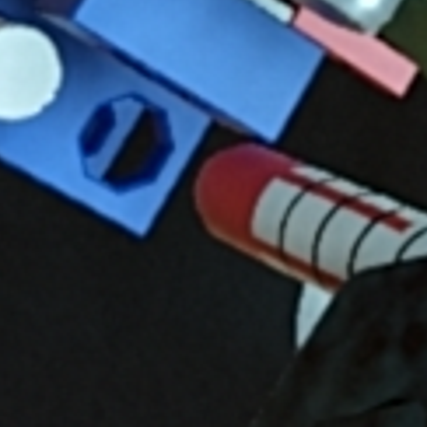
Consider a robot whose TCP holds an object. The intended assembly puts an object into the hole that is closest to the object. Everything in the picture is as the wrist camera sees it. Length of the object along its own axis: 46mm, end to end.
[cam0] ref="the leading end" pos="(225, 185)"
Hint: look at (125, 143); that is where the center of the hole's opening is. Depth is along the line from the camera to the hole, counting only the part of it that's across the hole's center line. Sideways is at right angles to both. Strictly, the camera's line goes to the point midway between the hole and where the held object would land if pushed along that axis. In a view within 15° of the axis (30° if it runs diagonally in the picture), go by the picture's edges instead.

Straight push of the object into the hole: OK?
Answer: Not yet. Tilt the object's rear end 11.6° towards the camera, pivoting on its leading end. Shift the object 2 mm away from the camera. Then push it straight in.
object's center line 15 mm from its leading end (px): (316, 227)
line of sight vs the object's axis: 34.9°
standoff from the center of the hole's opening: 35 mm
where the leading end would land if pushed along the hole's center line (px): (112, 135)
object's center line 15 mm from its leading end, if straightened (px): (289, 213)
